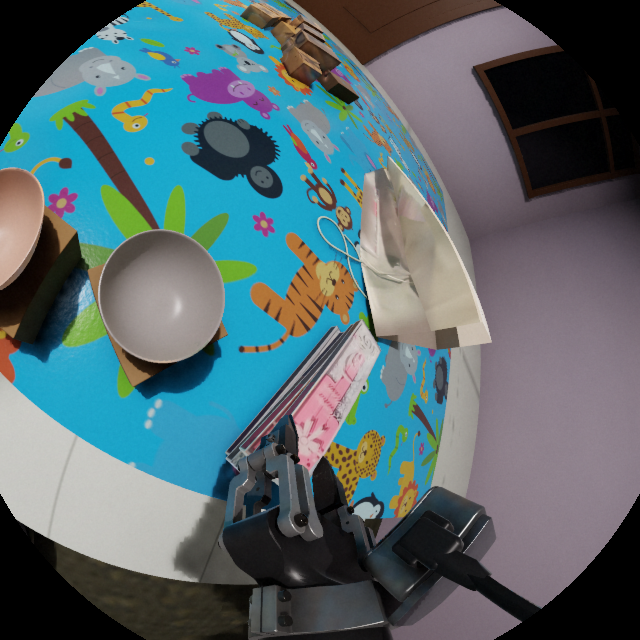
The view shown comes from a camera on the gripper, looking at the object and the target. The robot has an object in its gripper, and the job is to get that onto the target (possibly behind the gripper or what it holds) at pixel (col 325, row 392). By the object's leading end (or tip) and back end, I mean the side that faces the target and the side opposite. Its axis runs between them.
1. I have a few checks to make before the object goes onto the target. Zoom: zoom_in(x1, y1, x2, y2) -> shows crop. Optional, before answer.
zoom_in(120, 240, 460, 580)
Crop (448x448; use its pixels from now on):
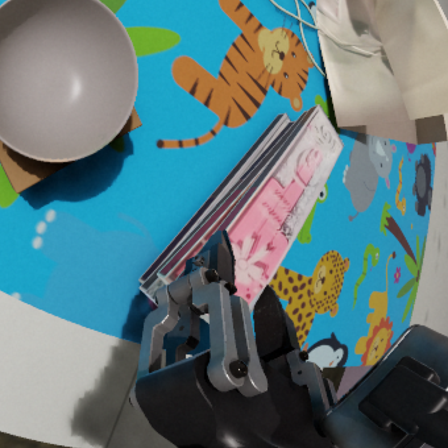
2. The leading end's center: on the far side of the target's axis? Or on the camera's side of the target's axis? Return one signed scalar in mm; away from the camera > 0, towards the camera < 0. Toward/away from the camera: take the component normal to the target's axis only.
-9.9
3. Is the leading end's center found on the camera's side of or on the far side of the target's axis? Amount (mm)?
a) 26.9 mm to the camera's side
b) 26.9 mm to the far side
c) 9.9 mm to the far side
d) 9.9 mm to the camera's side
d
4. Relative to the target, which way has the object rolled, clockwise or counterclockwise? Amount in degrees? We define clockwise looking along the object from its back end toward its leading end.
0.6° clockwise
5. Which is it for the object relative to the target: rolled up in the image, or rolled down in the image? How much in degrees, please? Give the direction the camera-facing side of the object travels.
0.6° up
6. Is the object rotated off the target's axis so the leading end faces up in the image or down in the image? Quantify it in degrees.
9.8° down
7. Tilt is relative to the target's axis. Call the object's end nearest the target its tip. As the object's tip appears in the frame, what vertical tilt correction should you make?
Tip tilted up
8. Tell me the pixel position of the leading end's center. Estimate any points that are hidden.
(276, 200)
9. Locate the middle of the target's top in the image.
(270, 200)
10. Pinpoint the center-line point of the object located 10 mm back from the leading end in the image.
(286, 198)
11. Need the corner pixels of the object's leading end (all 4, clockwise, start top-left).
(309, 107), (334, 148), (221, 335), (168, 286)
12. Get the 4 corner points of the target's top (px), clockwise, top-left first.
(314, 108), (333, 149), (207, 321), (164, 278)
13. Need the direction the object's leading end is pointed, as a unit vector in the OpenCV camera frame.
[-0.70, 0.33, 0.63]
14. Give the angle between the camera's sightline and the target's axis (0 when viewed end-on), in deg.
46.9
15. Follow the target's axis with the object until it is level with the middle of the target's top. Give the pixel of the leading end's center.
(261, 199)
